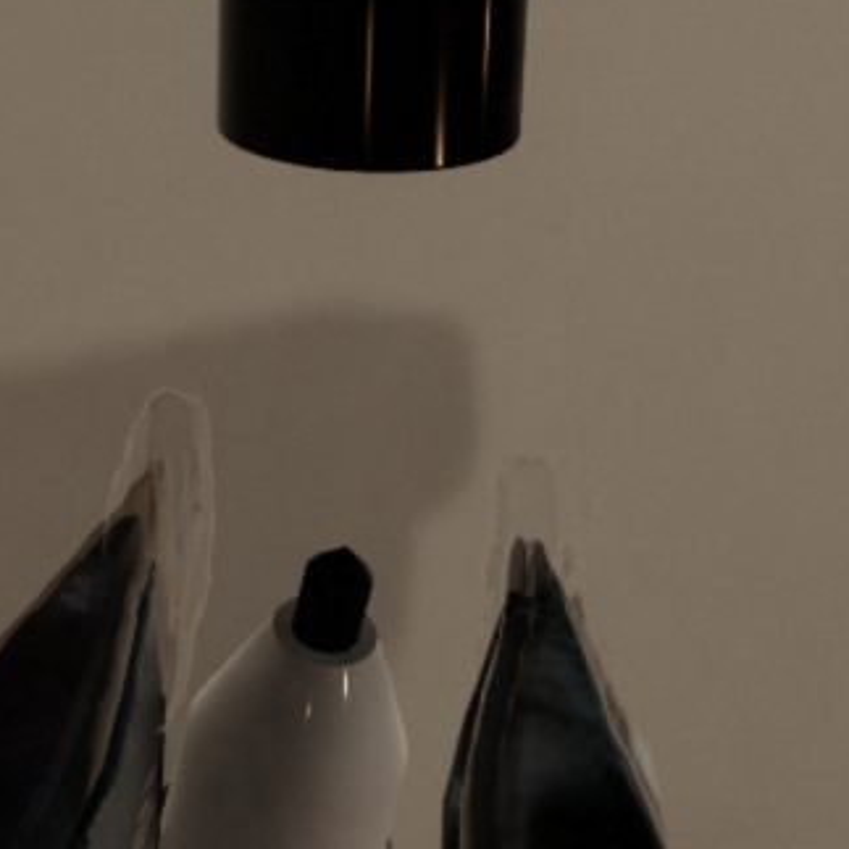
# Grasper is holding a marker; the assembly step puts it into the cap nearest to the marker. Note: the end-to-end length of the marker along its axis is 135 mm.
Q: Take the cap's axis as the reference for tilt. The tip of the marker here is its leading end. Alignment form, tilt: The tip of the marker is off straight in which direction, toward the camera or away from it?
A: The tip is off straight by 11° toward the camera.
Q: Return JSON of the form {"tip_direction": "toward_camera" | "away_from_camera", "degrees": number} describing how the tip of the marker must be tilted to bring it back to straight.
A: {"tip_direction": "away_from_camera", "degrees": 11}
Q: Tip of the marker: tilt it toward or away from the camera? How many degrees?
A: Away, 11°
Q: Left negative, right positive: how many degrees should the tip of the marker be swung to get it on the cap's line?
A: -10°
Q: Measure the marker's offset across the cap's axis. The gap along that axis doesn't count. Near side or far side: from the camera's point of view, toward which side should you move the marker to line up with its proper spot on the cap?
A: Near side
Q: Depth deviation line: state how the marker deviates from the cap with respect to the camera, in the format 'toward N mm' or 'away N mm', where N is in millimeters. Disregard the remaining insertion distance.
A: away 6 mm
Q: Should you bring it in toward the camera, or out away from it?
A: In toward the camera
